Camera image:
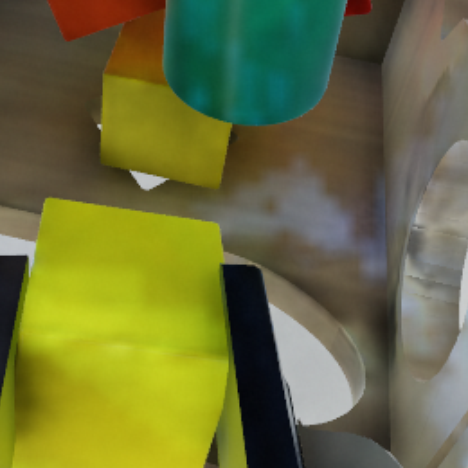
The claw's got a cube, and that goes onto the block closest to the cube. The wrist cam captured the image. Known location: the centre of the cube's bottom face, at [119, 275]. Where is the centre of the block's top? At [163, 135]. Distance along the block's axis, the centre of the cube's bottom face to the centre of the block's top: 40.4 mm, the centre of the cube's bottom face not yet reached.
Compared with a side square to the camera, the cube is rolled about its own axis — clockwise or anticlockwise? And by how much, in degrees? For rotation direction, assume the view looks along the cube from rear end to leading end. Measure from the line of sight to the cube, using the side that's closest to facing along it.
7° clockwise

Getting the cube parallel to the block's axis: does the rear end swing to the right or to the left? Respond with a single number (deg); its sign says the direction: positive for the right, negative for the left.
-9

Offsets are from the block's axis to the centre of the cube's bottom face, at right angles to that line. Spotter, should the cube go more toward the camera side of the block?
No

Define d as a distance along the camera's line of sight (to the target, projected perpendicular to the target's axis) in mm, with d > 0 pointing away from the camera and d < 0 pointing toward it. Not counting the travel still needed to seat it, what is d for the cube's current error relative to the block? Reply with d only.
-5

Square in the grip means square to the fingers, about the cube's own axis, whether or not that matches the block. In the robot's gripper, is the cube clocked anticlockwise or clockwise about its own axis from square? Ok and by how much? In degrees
7° clockwise

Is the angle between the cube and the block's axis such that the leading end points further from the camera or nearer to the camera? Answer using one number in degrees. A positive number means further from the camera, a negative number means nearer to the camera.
16

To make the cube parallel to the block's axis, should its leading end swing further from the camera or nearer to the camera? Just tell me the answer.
Nearer

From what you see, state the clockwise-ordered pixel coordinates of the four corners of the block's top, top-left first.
[101, 73], [237, 100], [219, 191], [98, 165]

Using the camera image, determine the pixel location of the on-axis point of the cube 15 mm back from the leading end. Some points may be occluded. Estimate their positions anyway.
[115, 341]

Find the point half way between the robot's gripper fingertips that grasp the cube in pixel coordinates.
[121, 308]

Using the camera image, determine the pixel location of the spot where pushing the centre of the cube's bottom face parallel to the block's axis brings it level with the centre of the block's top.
[164, 118]

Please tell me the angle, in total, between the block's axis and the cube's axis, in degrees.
18
